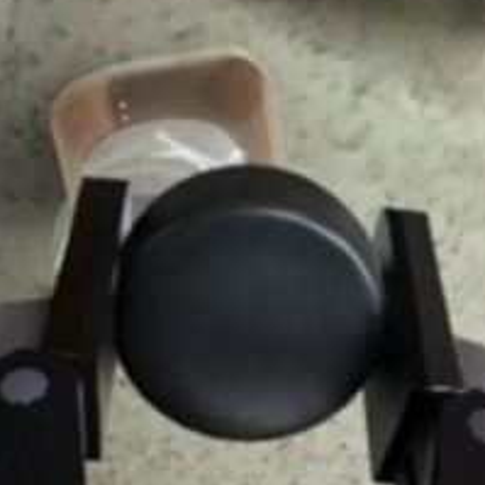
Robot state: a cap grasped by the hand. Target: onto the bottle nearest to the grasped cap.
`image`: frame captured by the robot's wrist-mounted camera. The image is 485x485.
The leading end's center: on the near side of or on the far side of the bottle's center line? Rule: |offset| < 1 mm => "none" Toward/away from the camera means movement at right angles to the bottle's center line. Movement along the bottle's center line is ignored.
Near side
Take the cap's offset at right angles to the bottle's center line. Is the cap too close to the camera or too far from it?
Too close
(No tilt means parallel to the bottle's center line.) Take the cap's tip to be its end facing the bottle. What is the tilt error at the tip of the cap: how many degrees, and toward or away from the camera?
6° toward the camera
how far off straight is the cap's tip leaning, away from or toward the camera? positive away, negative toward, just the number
-6°
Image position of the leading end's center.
(246, 286)
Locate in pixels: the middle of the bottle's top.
(145, 282)
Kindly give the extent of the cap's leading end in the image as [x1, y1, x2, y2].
[118, 162, 373, 395]
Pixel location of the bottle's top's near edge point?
(153, 194)
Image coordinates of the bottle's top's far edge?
(137, 364)
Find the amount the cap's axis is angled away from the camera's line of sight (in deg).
24
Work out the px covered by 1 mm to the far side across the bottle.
5.5
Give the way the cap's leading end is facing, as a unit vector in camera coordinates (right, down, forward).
[-0.03, -0.43, 0.90]
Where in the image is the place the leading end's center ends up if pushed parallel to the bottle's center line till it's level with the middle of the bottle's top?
(244, 260)
